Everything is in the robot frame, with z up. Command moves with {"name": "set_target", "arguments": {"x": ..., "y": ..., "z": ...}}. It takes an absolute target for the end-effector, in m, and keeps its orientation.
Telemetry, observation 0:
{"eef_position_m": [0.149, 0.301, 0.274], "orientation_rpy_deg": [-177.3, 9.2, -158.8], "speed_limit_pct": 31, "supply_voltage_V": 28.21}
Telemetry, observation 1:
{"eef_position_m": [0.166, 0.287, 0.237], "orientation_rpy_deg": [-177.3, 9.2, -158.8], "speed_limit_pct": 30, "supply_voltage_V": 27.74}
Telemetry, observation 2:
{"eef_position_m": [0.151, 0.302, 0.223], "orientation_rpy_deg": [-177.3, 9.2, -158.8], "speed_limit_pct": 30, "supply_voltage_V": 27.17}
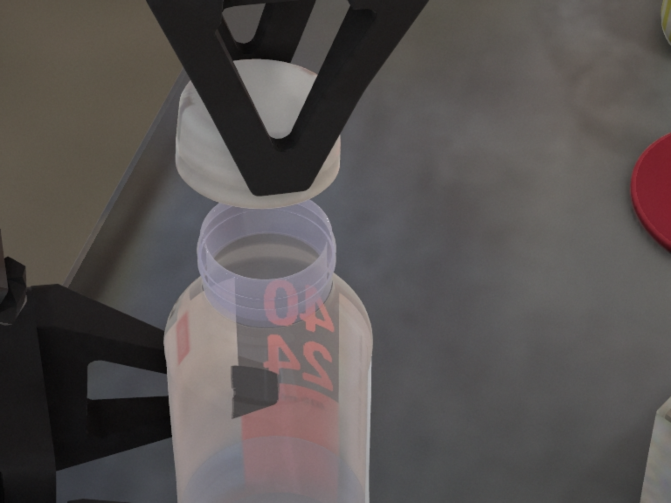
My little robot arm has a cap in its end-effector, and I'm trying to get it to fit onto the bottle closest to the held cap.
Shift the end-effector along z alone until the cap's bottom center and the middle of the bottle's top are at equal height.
{"name": "set_target", "arguments": {"x": 0.151, "y": 0.302, "z": 0.201}}
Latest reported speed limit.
30%
